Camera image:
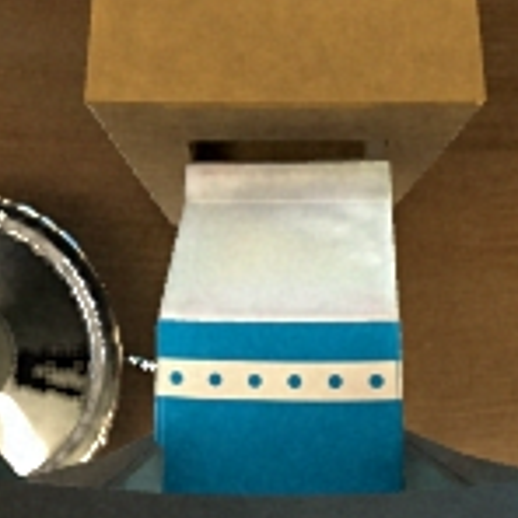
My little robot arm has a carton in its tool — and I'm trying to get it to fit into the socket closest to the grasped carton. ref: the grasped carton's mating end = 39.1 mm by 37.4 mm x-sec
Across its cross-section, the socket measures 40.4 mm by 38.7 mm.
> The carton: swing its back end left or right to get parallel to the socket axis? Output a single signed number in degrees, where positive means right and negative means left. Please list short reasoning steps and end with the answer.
Leading end at [286, 160]
50 mm back along its center line: [288, 431]
If it were straight, that would be at [289, 431]
The difference has a component of 1.3 px left
At about 5.71 px/mm, that's 1.3 / 5.71 = 0.2 mm
Its back end leans asin(0.2 / 50) = 0° that way
Answer: 0
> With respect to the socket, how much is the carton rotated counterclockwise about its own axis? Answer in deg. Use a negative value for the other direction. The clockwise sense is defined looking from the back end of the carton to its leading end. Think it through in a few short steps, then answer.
Across its leading end, its midline runs from [188, 162] to [387, 157]
Matched to the socket, that would run from [185, 159] to [386, 160]
So it's rolled about 8° counterclockwise
Answer: 8
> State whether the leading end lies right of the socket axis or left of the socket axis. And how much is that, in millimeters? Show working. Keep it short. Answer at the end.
Leading end at [286, 160], socket at [284, 162]
Gap along the axis ≈ 5.2 mm
Pushed straight in, it lands at [286, 133]
Its miss has a component of 2.4 px right
Scale that way ≈ 4.98 px/mm
Offset = 2.4 / 4.98 = 0.5 mm
Answer: 0.5 mm right
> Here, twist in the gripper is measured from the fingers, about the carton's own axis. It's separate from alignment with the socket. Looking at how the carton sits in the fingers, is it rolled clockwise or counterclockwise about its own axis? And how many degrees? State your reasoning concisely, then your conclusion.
Across its leading end, its midline runs from [188, 162] to [387, 157]
Square in the fingers, that would run from [185, 160] to [387, 159]
So it's rolled about 8° counterclockwise
Answer: 8 degrees counterclockwise
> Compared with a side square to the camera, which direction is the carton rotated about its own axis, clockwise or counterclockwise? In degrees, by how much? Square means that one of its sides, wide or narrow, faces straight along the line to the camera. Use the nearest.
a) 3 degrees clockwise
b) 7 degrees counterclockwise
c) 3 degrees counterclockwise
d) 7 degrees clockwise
b
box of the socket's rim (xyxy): [182, 139, 389, 178]
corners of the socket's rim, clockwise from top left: [182, 140], [389, 139], [367, 178], [197, 178]
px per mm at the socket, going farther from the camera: 1.0
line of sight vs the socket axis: 78 degrees
